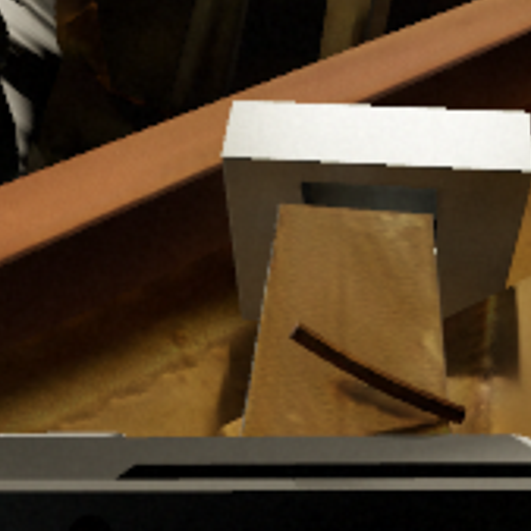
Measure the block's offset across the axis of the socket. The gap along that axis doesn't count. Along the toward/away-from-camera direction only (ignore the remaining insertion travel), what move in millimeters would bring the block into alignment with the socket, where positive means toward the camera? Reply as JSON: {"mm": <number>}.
{"mm": -26.3}
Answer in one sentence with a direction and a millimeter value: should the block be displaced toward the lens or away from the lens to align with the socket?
It should be displaced 26.3 mm away from the lens.
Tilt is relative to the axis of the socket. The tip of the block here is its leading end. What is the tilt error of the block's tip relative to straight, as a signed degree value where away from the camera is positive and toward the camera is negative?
+13°
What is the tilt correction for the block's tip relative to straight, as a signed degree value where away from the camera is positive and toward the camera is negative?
-13°
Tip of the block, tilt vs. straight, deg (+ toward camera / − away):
-13°
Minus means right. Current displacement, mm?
3.4 mm
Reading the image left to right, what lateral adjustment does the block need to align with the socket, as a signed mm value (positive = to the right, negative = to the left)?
+3.4 mm
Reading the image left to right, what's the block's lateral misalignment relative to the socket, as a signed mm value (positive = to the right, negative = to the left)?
-3.4 mm
